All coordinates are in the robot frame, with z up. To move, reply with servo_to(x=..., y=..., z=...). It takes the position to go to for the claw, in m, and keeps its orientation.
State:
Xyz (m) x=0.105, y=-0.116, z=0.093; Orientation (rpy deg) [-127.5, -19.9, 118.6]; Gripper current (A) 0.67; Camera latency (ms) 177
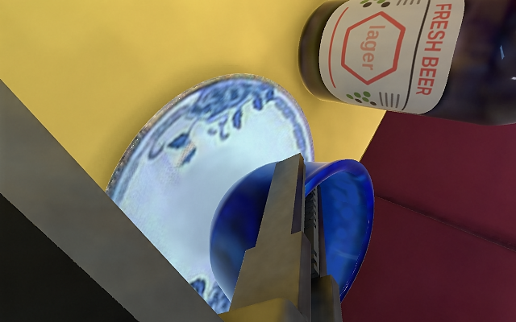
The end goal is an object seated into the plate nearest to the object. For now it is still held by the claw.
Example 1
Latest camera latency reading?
177 ms

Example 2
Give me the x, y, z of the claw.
x=0.105, y=-0.116, z=0.093

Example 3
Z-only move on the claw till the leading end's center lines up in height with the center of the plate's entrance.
servo_to(x=0.105, y=-0.116, z=0.083)
